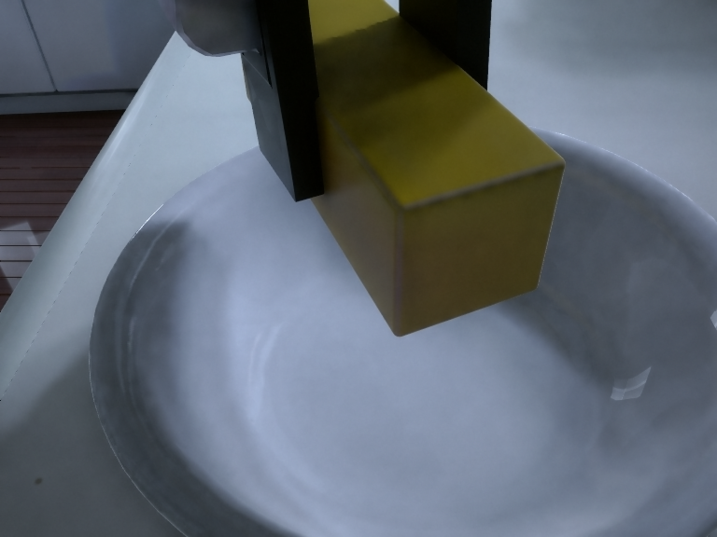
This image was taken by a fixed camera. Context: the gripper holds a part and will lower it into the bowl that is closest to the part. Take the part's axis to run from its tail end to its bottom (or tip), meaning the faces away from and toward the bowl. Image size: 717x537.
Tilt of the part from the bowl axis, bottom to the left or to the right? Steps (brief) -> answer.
Bottom at (368, 178)
20 mm back along its center line: (367, 89)
If it were straight, that would be at (364, 87)
The difference has a component of 3.1 px to the right
At about 5.51 px/mm, that's 3.1 / 5.51 = 0.6 mm
Its tail end leans asin(0.6 / 20) = 2° that way, so its bottom points to the left
So: Left

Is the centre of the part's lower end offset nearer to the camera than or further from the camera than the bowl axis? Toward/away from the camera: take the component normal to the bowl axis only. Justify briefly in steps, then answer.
Bottom at (368, 178), bowl at (423, 274)
Gap along the axis ≈ 19.5 mm
Pushed straight in, it lands at (371, 251)
Its miss has a component of 22.7 px further from the camera
Scale that way ≈ 3.07 px/mm
Offset = 22.7 / 3.07 = 7.4 mm
So: Further

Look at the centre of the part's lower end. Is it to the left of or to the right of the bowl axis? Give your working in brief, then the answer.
Bottom at (368, 178), bowl at (423, 274)
Gap along the axis ≈ 19.5 mm
Pushed straight in, it lands at (371, 251)
Its miss has a component of 52.6 px to the left
Scale that way ≈ 4.64 px/mm
Offset = 52.6 / 4.64 = 11.3 mm
So: Left

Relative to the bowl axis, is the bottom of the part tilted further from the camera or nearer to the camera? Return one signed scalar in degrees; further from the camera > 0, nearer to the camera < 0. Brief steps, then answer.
If it were straight, the part would be seen about 56° from end-on
It's seen about 53° from end-on
Its tail end leans 56 - 53 = 3° nearer to the camera, so its bottom points further from the camera
So: 3

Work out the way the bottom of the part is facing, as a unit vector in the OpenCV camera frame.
[0.02, 0.72, 0.70]

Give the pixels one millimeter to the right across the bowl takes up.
4.7
